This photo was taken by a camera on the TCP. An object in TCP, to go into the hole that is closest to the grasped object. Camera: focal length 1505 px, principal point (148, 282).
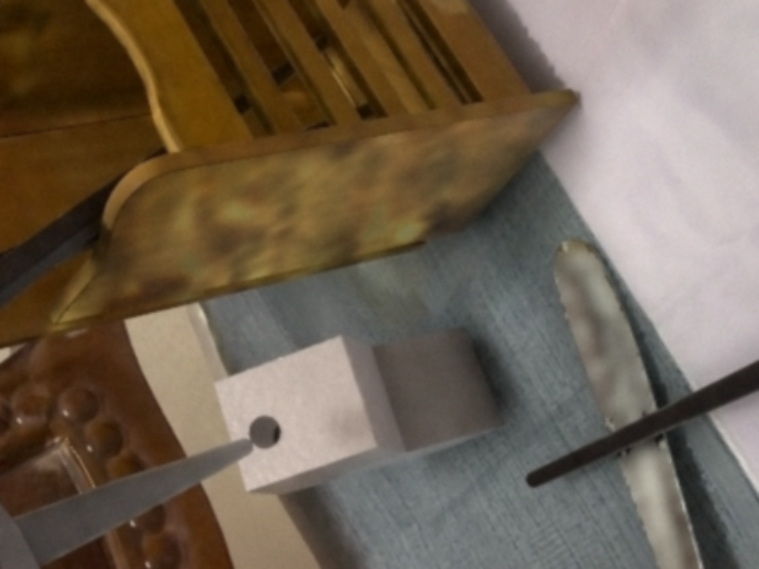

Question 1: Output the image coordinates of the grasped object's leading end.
(245, 446)
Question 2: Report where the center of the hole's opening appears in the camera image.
(264, 432)
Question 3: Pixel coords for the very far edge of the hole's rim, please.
(248, 429)
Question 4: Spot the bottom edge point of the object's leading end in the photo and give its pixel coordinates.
(243, 455)
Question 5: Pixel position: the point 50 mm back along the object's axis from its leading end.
(211, 461)
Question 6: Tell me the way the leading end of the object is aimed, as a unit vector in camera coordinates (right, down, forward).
[0.21, 0.04, 0.98]
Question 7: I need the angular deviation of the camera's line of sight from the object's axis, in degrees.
9.5 degrees
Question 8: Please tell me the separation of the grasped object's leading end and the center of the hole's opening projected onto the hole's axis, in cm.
2.77 cm
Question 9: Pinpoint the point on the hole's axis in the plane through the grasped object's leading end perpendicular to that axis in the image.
(230, 425)
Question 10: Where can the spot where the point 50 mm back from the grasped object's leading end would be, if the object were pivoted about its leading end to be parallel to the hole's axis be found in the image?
(171, 435)
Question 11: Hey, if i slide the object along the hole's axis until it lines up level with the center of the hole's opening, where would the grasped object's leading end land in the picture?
(278, 451)
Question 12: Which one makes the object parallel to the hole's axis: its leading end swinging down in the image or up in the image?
Down
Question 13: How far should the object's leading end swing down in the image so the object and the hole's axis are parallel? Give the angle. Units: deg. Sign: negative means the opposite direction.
4.9
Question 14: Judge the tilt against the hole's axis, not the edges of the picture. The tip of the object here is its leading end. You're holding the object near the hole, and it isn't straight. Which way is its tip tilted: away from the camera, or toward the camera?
away
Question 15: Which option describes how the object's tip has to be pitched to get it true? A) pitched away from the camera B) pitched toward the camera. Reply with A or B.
B
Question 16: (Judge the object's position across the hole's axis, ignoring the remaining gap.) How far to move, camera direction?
4.9 mm away from the camera.
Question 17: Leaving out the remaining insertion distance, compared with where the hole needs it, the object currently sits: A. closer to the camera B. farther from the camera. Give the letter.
A
